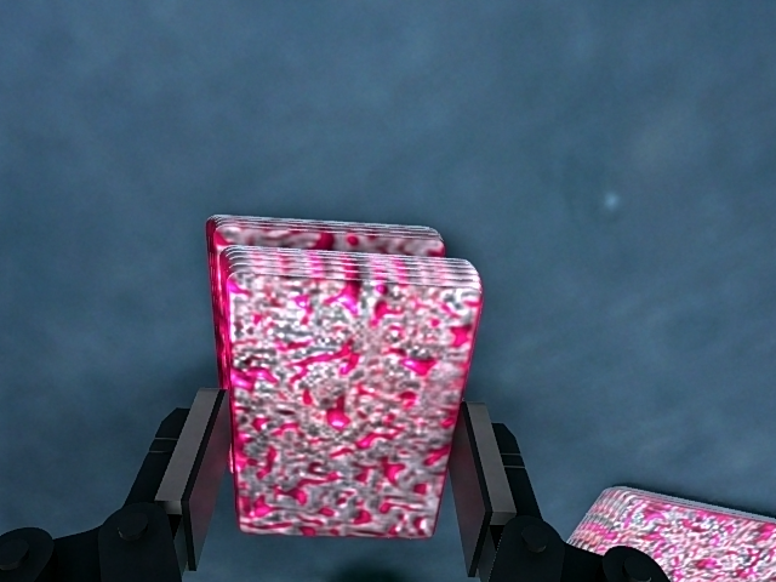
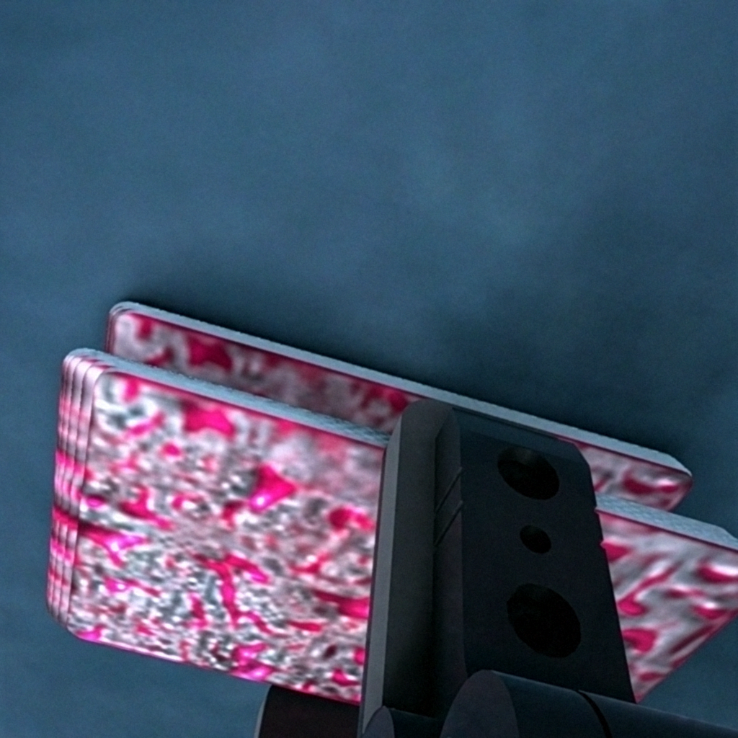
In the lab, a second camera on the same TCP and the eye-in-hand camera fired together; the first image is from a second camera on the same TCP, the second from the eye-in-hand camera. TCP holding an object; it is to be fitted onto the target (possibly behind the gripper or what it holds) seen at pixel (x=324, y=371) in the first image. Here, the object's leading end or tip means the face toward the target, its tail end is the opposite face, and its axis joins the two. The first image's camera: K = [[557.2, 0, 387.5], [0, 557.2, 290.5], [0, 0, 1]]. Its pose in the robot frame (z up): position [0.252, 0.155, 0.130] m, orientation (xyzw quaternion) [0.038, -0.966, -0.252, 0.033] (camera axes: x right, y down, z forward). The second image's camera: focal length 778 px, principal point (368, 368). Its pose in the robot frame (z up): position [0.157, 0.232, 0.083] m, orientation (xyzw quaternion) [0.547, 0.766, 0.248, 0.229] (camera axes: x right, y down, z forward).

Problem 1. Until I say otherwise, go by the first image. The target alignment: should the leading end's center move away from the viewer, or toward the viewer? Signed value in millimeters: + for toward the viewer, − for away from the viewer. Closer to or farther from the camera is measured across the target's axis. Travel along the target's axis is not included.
-1.2

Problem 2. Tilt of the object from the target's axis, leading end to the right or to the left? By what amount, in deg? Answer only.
0°

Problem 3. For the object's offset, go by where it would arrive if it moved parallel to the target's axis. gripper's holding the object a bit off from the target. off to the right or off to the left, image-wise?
to the right

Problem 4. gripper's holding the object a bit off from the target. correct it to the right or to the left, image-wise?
to the left
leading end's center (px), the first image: (342, 401)
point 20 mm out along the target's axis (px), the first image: (320, 418)
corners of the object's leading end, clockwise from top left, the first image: (219, 244), (478, 260), (431, 516), (236, 511)
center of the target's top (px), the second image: (362, 521)
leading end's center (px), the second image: (357, 574)
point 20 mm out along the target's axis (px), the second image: (350, 629)
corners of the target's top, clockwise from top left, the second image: (111, 304), (704, 476), (534, 669), (81, 558)
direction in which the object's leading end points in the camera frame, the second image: [0.09, -0.63, 0.77]
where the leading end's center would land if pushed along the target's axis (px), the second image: (365, 499)
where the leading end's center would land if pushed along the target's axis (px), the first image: (343, 368)

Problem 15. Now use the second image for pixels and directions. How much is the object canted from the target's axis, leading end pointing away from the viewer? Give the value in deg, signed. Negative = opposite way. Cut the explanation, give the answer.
0

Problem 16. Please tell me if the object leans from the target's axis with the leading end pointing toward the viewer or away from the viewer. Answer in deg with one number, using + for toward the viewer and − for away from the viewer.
0
